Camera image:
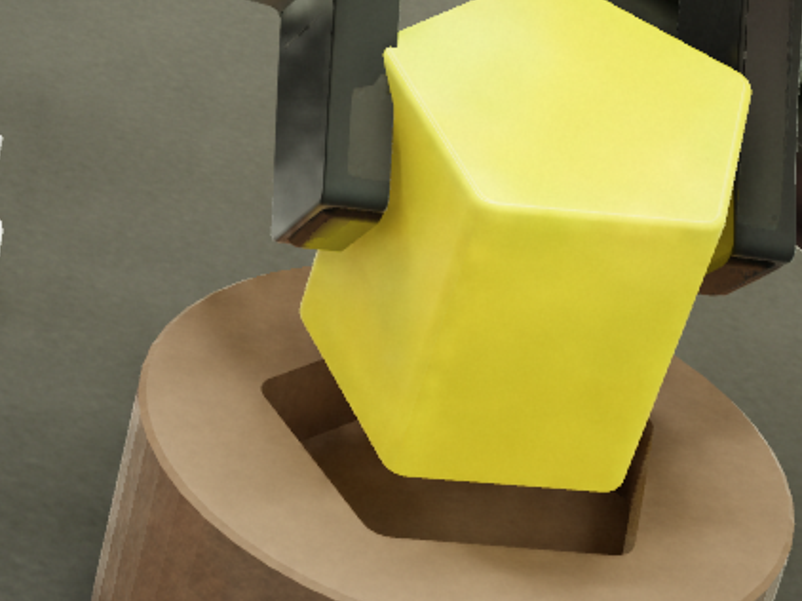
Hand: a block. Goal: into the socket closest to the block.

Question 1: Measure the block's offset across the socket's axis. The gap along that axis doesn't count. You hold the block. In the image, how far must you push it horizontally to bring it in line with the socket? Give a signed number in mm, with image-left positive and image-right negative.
-0.7 mm

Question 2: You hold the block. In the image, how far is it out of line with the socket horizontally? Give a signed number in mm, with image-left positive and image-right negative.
+0.7 mm

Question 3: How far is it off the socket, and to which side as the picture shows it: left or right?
0.7 mm to the left

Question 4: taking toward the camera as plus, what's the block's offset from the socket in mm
-2.3 mm

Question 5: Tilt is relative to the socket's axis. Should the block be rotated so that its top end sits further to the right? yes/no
no

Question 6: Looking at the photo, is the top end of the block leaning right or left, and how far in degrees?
Right, 3°

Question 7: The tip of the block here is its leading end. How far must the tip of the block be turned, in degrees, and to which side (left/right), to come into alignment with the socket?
3 degrees, right

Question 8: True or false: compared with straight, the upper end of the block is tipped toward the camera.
True

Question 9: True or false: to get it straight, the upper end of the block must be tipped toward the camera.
False

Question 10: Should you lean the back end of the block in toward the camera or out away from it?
away
